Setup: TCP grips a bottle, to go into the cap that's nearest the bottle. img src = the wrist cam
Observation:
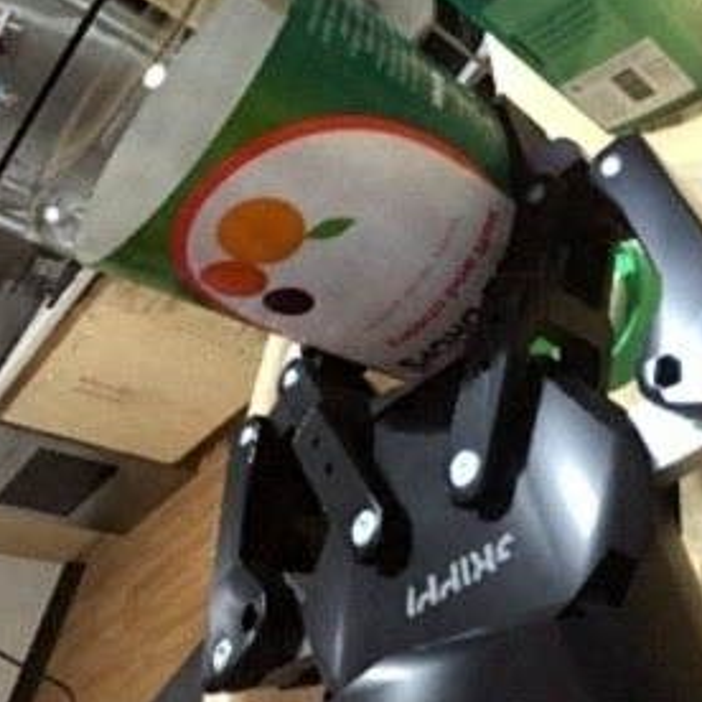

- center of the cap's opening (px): [577, 303]
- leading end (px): [565, 315]
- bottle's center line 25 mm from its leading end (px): [523, 290]

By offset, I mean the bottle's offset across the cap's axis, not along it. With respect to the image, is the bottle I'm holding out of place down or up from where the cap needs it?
down

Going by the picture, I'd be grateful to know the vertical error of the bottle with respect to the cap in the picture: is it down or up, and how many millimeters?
Down, 6.1 mm

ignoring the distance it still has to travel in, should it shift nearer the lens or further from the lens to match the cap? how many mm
further from the lens, 3.8 mm

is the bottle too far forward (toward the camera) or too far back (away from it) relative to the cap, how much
too far forward, 3.8 mm
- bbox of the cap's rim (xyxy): [525, 237, 638, 376]

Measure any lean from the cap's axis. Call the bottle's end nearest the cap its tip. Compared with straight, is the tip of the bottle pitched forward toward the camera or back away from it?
The tip is pitched back away from the camera.

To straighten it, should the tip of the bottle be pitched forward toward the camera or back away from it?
The tip should be pitched forward toward the camera.
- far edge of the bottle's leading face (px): [523, 290]
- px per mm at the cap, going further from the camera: 1.8
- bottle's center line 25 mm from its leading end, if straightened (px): [517, 287]
